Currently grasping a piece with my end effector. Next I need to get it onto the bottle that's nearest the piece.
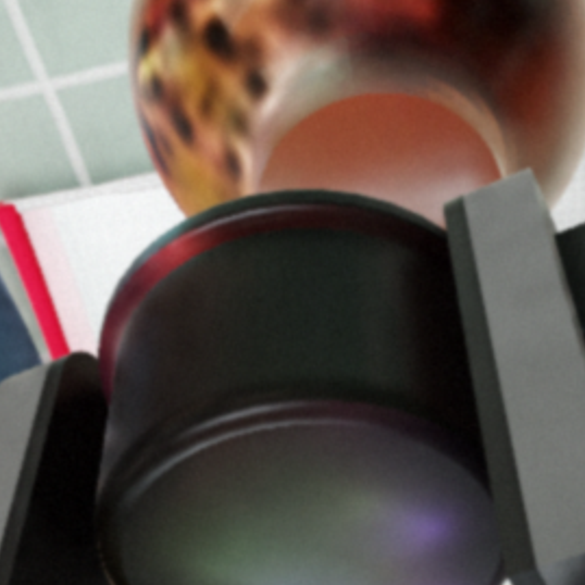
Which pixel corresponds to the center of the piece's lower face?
(306, 359)

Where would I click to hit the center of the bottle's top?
(380, 212)

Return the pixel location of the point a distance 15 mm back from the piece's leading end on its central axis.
(311, 494)

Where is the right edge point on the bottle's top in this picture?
(506, 206)

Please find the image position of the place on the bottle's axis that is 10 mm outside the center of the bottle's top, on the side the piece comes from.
(385, 258)

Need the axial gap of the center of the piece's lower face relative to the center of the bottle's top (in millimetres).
30.3

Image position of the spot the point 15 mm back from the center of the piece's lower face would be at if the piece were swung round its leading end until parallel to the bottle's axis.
(305, 475)

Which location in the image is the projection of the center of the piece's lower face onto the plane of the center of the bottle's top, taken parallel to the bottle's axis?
(307, 196)

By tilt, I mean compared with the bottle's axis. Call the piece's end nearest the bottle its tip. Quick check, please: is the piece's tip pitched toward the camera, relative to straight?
Yes

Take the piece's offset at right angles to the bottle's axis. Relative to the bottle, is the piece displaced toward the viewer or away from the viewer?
Toward the viewer

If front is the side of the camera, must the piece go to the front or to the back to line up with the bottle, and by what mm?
To the back, 2.3 mm.

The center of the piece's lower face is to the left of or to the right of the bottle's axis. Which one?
left

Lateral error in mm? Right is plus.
-7.6 mm
